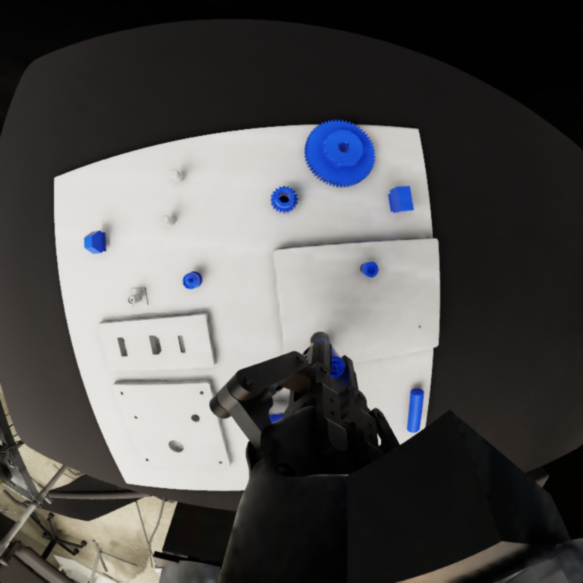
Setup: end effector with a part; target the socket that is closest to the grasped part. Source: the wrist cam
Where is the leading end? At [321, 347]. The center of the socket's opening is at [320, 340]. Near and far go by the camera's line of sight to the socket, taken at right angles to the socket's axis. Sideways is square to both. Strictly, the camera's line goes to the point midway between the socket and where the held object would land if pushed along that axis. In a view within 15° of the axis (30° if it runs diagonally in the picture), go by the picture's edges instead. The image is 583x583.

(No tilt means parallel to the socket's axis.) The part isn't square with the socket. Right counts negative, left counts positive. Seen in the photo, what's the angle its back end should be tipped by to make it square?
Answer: 3°
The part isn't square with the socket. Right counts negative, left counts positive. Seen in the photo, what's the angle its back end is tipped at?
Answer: -3°
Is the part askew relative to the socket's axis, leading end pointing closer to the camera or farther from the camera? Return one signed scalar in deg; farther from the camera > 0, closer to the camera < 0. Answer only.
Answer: 1
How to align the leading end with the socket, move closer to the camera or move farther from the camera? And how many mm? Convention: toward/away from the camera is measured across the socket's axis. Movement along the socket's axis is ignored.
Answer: 5.0 mm closer
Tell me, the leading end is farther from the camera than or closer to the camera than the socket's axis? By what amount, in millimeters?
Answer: 5.0 mm farther
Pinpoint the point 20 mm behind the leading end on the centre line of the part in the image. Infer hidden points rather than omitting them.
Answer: [326, 354]
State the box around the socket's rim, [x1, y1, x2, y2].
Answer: [310, 331, 329, 350]
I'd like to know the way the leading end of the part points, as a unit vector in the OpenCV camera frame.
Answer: [-0.09, -0.11, 0.99]
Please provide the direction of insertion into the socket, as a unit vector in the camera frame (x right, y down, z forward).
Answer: [-0.06, -0.15, 0.99]
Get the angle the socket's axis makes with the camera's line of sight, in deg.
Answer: 21
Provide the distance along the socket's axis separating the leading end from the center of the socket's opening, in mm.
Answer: 2.1
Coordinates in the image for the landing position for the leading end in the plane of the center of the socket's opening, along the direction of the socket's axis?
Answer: [320, 346]
